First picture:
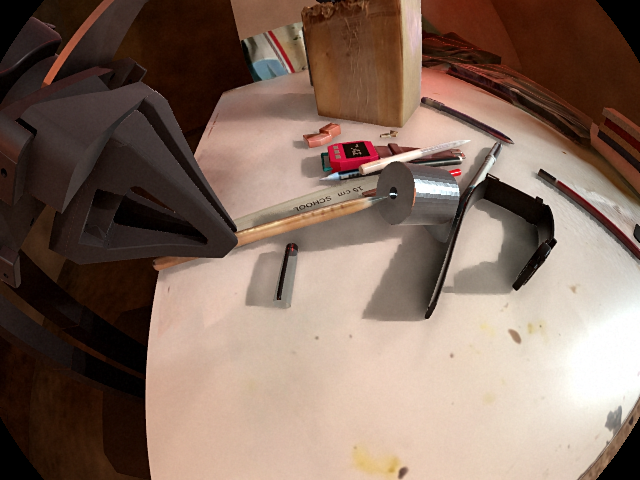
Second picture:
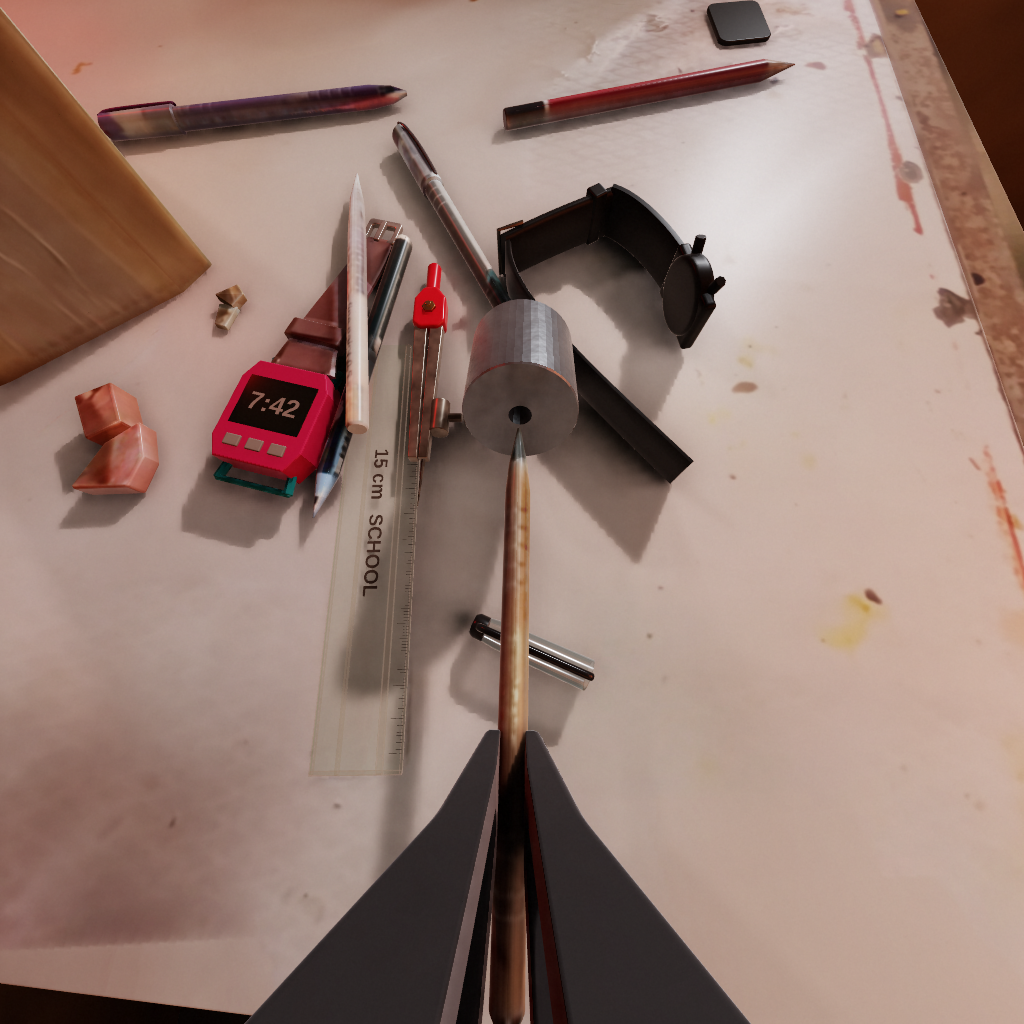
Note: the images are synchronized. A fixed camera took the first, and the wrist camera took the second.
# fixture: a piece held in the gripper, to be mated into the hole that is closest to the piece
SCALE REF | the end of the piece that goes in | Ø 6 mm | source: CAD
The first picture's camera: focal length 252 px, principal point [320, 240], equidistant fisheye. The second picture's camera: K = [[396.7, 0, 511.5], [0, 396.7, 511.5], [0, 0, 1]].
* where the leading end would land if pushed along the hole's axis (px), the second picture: [519, 422]

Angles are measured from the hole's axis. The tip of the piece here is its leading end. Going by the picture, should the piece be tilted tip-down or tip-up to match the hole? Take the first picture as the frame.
tip-down

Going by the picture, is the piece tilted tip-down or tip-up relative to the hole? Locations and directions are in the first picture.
tip-up

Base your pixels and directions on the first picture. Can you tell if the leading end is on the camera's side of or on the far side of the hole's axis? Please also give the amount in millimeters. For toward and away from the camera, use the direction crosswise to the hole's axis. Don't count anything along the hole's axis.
far side, 1.8 mm
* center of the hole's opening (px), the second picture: [520, 415]
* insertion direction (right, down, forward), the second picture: [0.03, -0.80, 0.60]
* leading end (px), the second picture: [519, 428]
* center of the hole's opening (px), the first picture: [393, 193]
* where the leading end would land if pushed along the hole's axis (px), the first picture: [391, 197]
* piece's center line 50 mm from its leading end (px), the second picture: [515, 591]
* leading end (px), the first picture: [387, 196]
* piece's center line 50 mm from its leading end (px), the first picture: [300, 220]
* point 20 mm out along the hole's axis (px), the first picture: [362, 191]
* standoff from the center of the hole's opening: 2.8 mm
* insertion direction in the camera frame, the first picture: [0.94, -0.05, 0.35]

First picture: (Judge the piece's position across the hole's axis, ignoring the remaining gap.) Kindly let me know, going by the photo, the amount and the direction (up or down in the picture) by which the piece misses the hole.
Down, 2.3 mm

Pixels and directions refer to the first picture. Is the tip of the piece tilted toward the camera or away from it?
toward

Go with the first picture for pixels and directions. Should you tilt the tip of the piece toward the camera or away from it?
away
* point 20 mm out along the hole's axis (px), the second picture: [518, 461]

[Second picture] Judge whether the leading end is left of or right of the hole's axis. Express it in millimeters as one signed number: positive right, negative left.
-0.2

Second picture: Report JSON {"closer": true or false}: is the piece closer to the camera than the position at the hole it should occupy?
{"closer": false}
